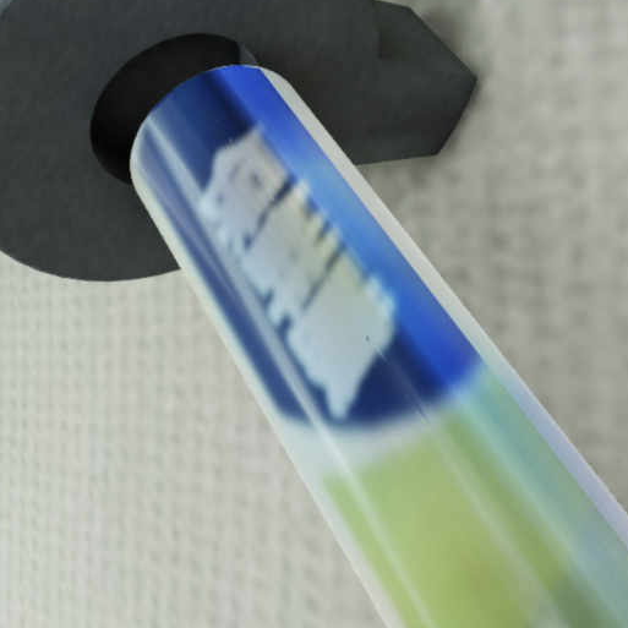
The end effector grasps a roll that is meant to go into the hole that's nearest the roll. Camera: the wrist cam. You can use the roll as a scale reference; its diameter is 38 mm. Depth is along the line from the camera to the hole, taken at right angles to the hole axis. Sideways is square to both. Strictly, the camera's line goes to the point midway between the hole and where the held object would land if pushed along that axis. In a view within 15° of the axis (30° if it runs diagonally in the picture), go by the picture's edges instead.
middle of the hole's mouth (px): (179, 114)
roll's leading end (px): (214, 140)
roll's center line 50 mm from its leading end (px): (328, 308)
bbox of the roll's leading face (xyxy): [128, 61, 297, 211]
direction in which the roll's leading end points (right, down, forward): [-0.43, -0.67, 0.61]
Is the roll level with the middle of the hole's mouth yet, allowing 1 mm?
no
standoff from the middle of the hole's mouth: 8.7 mm
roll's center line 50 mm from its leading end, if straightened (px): (329, 310)
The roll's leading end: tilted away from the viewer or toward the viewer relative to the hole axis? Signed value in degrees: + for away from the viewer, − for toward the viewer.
0.7
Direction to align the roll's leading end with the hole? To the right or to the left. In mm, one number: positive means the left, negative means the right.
3.1
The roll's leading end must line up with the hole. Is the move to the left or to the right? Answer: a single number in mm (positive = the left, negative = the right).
3.1
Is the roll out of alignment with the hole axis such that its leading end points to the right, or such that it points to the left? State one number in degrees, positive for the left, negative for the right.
-0.1
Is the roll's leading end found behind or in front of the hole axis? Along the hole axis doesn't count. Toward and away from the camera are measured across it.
behind
